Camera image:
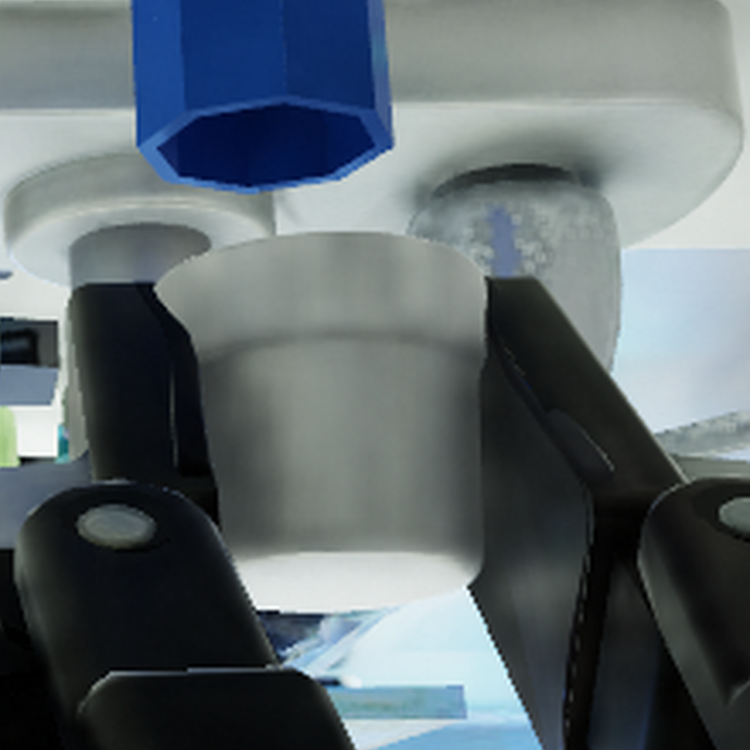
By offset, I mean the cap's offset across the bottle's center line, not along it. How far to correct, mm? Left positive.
3 mm

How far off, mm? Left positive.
-3 mm

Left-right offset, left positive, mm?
-3 mm

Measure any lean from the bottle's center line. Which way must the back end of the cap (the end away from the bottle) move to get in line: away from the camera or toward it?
Away from the camera

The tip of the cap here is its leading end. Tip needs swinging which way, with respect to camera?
Toward the camera.

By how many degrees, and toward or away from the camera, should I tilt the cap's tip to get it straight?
2 degrees, toward the camera.
